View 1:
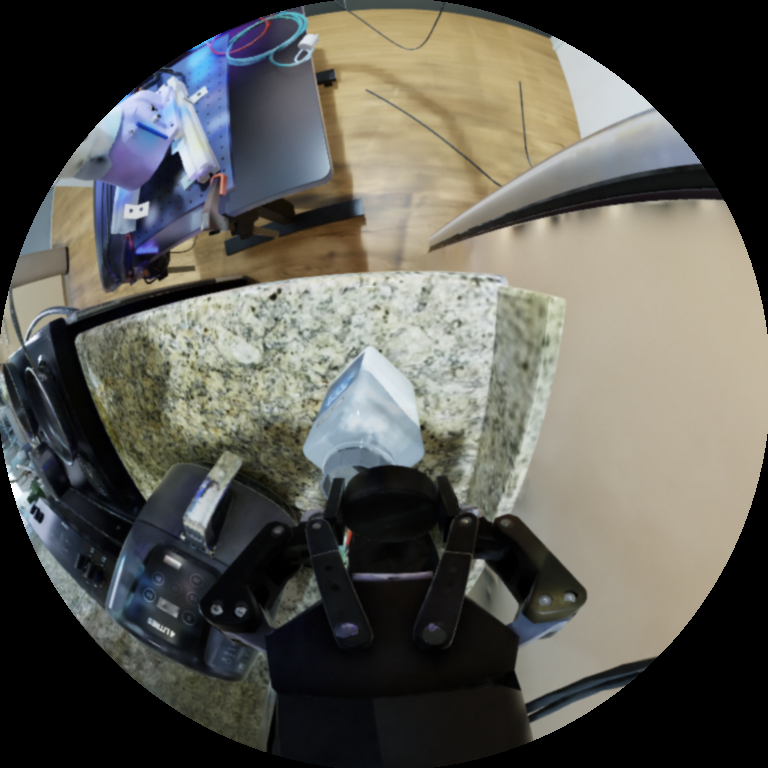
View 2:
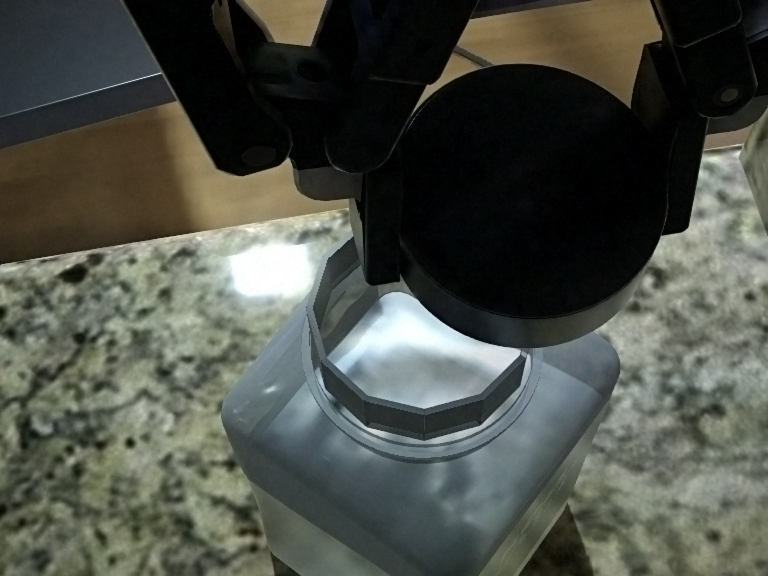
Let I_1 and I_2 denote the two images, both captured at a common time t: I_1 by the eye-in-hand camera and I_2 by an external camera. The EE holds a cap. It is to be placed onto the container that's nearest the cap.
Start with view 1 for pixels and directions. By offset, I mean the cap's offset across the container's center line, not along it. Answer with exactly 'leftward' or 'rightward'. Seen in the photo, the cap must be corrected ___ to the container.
leftward
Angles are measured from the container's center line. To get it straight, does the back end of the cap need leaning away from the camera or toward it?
Toward the camera
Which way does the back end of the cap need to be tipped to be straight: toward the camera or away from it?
The back end needs to be tipped toward the camera.
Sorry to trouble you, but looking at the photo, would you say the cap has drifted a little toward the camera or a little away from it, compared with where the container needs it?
toward
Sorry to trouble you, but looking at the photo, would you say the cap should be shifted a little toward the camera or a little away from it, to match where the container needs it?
away
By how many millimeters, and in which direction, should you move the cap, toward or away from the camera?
11.6 mm away from the camera
